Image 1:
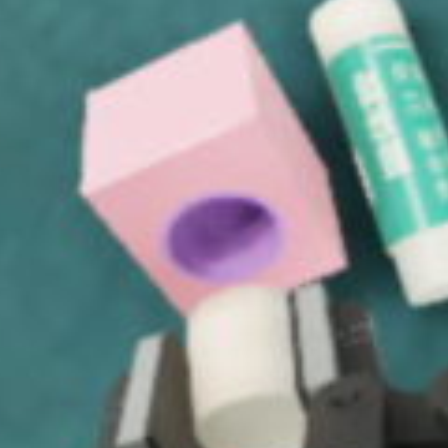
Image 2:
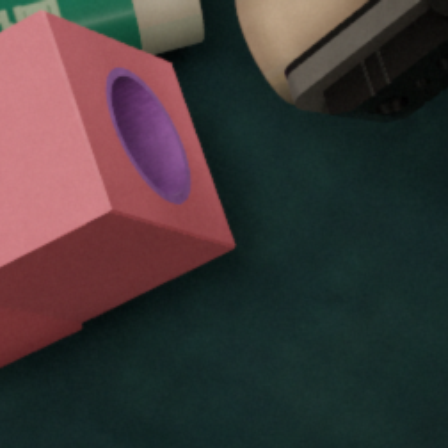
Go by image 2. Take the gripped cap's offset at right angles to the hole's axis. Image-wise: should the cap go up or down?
Down
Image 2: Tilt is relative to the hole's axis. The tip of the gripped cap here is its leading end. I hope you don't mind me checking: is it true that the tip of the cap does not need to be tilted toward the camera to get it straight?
Yes
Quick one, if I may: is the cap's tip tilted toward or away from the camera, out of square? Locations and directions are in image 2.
Toward
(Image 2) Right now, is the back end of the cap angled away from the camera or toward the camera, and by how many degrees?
Away from the camera, 2 degrees
